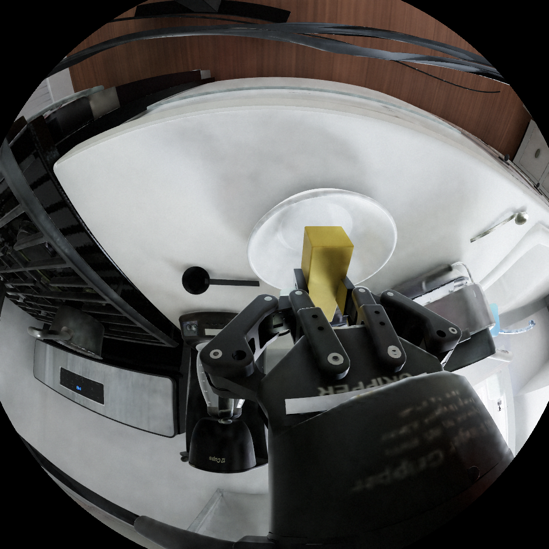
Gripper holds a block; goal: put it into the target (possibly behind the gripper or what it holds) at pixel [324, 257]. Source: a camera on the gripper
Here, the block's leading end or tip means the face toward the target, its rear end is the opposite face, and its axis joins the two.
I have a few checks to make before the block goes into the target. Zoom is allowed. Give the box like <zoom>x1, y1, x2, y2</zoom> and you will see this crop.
<zoom>220, 90, 530, 400</zoom>
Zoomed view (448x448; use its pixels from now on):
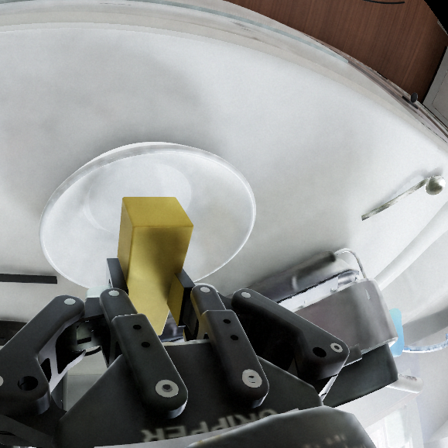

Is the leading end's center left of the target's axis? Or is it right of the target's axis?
Left

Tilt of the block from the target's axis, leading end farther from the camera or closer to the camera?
Farther

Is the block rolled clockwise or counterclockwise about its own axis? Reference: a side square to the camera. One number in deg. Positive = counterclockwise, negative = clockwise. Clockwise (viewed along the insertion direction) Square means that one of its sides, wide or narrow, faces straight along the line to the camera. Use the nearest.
-18

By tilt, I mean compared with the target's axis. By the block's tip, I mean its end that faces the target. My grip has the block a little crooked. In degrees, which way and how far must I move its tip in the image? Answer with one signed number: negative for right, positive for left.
-4°

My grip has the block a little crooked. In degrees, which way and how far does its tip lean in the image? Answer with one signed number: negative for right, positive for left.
4°
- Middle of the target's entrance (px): (150, 241)
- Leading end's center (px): (140, 258)
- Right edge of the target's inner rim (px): (249, 223)
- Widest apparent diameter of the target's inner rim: 207 px
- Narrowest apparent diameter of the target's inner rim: 136 px
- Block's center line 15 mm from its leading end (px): (145, 276)
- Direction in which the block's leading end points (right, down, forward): [-0.02, -0.67, 0.74]
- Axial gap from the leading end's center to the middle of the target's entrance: 11.3 mm
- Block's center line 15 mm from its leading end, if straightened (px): (144, 280)
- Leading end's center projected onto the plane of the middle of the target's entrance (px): (137, 243)
